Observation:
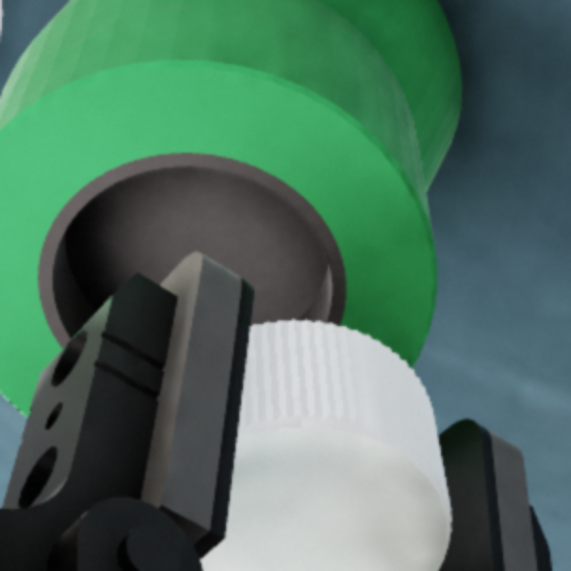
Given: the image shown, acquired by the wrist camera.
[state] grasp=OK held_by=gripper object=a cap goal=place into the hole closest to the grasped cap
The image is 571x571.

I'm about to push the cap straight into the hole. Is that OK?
Not yet. Tilt the cap's back end 3° to the left, pivoting on its leading end. Move the cap 13 mm to the left and 5 mm toward the viewer. Then slide it straight in.
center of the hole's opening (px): (192, 291)
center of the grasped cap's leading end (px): (291, 436)
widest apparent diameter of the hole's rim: 280 px
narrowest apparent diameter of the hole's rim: 234 px
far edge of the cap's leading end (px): (281, 542)
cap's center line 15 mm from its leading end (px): (297, 527)
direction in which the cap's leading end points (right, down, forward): [-0.07, -0.55, 0.83]
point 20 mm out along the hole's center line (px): (181, 385)
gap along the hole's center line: 22 mm
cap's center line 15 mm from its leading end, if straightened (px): (290, 525)
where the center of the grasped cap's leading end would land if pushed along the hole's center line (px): (292, 329)
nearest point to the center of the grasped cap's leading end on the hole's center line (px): (180, 395)
